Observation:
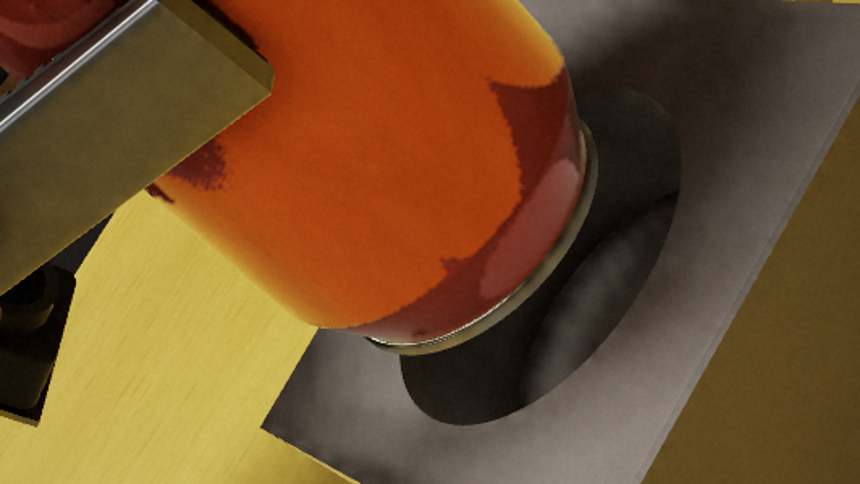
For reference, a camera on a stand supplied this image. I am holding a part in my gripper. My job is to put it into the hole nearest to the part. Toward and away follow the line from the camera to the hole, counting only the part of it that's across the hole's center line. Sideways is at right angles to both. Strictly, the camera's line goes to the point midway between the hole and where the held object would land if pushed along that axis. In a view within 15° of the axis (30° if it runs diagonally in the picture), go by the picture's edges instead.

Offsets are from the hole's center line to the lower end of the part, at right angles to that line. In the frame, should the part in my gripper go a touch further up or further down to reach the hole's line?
up
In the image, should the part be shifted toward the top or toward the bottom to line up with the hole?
Toward the top
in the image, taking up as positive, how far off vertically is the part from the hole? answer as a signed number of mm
-2.7 mm
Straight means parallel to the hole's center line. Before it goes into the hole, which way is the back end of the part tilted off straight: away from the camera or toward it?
The back end is tilted 4° toward the camera.
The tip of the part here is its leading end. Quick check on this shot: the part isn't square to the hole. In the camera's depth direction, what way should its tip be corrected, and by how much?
Toward the camera, 4°
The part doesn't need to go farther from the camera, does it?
No, it doesn't.
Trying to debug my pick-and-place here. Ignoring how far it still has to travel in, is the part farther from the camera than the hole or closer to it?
Farther
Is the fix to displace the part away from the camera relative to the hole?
No
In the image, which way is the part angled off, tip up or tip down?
Tip down
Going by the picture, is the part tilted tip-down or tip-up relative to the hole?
tip-down
